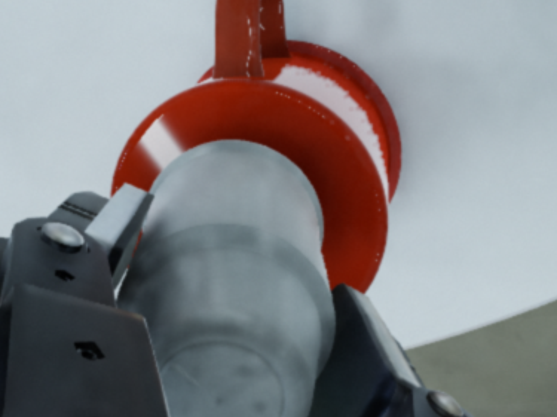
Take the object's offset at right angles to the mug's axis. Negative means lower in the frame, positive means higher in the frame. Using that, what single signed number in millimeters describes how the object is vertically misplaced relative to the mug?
+4.3 mm
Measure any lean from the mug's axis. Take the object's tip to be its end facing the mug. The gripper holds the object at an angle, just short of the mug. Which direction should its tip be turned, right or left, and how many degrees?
Right, 12 degrees
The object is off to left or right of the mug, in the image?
Right
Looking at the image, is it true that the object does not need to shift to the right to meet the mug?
Yes
